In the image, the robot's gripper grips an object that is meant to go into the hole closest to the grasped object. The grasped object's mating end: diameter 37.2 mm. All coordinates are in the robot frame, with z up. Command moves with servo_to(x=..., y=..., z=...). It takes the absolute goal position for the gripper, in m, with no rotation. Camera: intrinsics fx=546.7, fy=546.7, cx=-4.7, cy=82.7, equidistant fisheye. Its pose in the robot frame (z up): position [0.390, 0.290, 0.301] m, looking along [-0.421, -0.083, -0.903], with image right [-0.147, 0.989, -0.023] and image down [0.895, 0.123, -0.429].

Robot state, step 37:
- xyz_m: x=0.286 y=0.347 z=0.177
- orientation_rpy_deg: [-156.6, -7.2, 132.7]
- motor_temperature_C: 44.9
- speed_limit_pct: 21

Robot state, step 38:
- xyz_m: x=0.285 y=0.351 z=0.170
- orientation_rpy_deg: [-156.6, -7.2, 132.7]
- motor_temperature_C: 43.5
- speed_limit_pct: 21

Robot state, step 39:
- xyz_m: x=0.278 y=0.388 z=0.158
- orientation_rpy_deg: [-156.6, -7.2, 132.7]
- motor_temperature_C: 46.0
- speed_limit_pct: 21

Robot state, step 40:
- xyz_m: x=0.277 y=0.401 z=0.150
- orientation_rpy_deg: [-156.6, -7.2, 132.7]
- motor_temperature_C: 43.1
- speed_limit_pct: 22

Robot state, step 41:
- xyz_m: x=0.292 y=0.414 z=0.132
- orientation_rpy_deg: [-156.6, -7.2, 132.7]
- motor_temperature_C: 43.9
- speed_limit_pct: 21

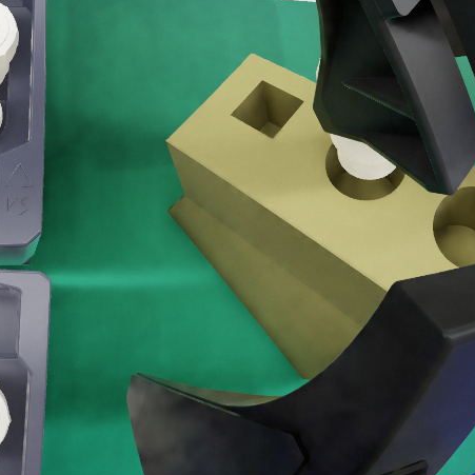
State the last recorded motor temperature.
43.9 C
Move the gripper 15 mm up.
servo_to(x=0.292, y=0.414, z=0.147)
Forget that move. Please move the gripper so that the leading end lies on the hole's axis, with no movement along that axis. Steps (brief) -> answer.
Now at x=0.292 y=0.414 z=0.132
Move by x=0.003 y=-0.002 z=0.000
x: 0.292 + 0.003 = 0.295
y: 0.414 - 0.002 = 0.412
z: 0.132 + 0.000 = 0.132
Answer: servo_to(x=0.295, y=0.412, z=0.132)
